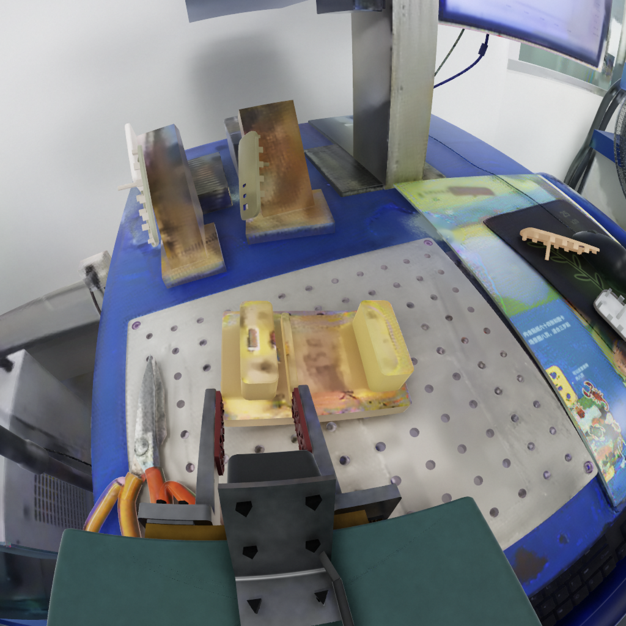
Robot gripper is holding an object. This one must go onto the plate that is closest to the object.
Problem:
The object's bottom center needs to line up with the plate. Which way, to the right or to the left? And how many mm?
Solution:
17.5 mm right
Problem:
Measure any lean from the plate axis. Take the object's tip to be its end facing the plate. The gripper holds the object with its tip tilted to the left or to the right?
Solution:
The tip is tilted to the left.
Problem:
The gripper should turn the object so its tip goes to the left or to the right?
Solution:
So the tip goes to the right.
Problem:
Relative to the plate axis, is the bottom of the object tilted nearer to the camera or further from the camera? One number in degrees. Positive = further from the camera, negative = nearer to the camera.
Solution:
0
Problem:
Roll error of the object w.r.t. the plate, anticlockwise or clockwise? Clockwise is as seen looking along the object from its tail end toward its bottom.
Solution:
Clockwise
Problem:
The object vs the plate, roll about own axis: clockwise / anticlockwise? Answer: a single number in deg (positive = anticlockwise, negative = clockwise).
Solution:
-10
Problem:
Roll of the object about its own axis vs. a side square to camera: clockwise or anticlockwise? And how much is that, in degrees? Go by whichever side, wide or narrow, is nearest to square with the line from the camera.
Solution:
23 deg anticlockwise
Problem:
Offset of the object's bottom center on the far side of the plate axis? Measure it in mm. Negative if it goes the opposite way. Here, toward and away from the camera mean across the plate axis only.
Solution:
18.1
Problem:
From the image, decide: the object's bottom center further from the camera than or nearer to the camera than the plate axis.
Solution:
Further
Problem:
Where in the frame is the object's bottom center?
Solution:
x=310, y=367
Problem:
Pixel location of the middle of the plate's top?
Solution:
x=340, y=405
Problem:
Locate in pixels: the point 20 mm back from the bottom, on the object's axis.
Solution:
x=316, y=350
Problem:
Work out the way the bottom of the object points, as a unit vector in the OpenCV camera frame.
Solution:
[-0.16, 0.64, 0.75]
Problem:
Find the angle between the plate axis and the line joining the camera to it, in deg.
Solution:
23
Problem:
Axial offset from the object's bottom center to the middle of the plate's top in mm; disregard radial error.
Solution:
20.6 mm
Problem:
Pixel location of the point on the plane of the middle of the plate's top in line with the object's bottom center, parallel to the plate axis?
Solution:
x=312, y=382
